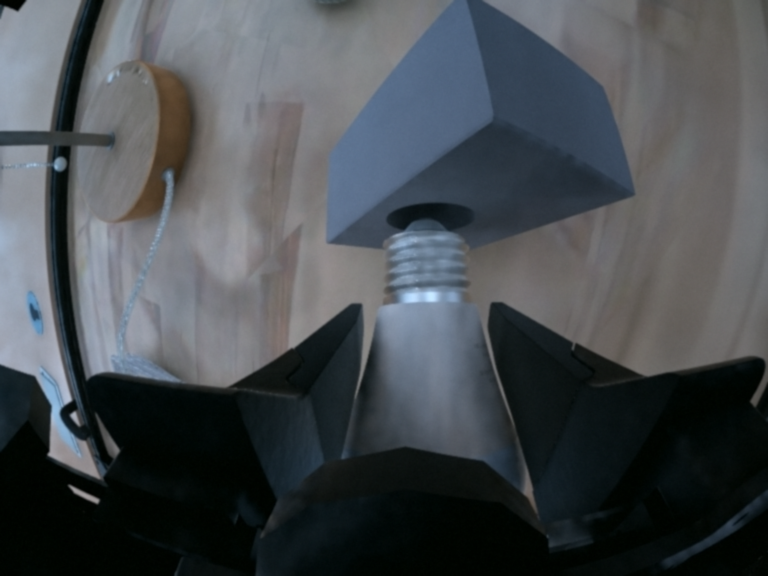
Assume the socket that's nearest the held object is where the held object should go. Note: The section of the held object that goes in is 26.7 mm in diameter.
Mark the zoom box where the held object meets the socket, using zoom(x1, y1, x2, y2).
zoom(260, 170, 660, 570)
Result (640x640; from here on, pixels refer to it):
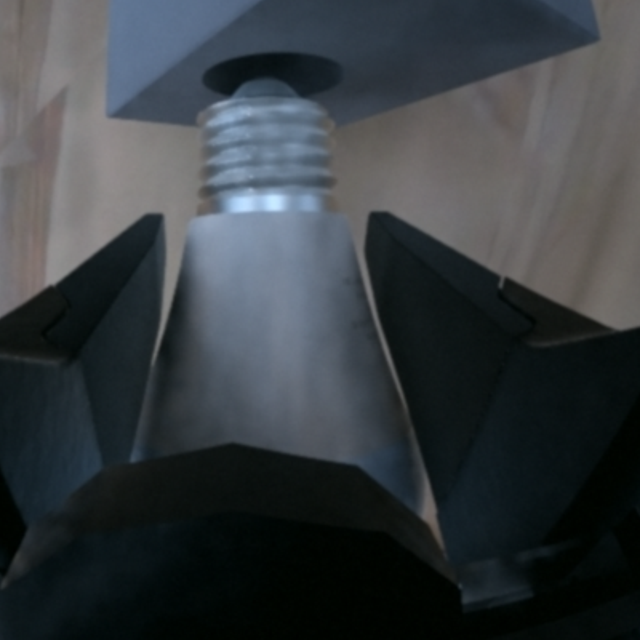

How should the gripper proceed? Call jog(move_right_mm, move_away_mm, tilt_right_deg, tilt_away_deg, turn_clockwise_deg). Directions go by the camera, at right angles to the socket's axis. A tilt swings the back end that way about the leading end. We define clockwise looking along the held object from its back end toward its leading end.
jog(2.0, -0.5, 0, 1, 0)

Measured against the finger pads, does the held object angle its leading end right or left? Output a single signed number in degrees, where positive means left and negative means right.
1

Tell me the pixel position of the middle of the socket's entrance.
[274, 78]

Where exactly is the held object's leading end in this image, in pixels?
[263, 80]

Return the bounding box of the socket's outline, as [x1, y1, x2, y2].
[201, 52, 345, 99]

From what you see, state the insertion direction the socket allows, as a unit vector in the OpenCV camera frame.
[-0.01, -0.99, 0.14]

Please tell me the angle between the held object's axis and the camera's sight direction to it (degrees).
70 degrees

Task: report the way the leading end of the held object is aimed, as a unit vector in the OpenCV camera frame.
[-0.01, -0.99, 0.16]

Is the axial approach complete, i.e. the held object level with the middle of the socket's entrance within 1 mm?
yes

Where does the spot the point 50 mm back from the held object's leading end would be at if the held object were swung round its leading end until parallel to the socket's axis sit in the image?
[271, 340]

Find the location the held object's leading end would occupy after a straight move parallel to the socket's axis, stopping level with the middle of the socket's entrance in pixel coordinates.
[263, 80]
